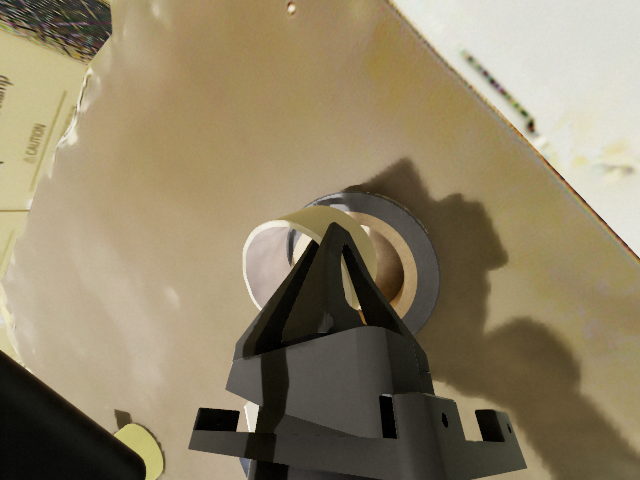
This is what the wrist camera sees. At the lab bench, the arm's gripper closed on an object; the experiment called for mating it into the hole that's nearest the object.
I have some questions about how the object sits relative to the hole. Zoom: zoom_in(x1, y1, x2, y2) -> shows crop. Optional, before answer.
zoom_in(220, 140, 450, 370)
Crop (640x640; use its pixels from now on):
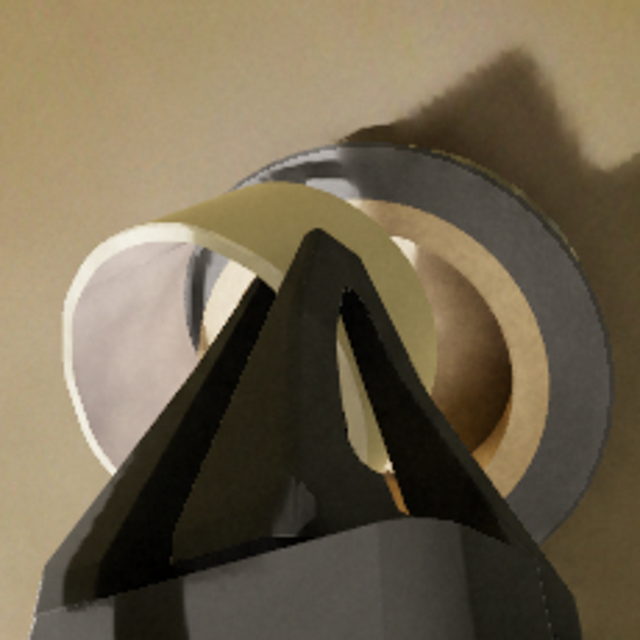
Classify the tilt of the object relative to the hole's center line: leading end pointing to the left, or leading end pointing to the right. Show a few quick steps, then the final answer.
Leading end at (292, 328)
10 mm back along its center line: (275, 342)
If it were straight, that would be at (281, 337)
The difference has a component of 6.1 px to the left
At about 3.48 px/mm, that's 6.1 / 3.48 = 1.8 mm
Its back end leans asin(1.8 / 10) = 10° that way, so its leading end points to the right
Answer: right
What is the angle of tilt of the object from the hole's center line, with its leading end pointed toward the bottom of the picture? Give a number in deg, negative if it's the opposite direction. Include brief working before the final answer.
Leading end at (292, 328)
10 mm back along its center line: (275, 342)
If it were straight, that would be at (281, 337)
The difference has a component of 5.8 px toward the bottom of the picture
At about 3.58 px/mm, that's 5.8 / 3.58 = 1.6 mm
Its back end leans asin(1.6 / 10) = 9° that way, so its leading end points toward the top of the picture
Answer: -9
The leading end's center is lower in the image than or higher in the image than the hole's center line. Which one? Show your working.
Leading end at (292, 328), hole at (358, 377)
Gap along the axis ≈ 14.2 mm
Pushed straight in, it lands at (308, 317)
Its miss has a component of 55.0 px toward the top of the picture
Scale that way ≈ 3.21 px/mm
Offset = 55.0 / 3.21 = 17.1 mm
Answer: higher
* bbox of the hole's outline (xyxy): [224, 231, 513, 515]
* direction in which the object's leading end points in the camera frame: [0.50, -0.30, 0.81]
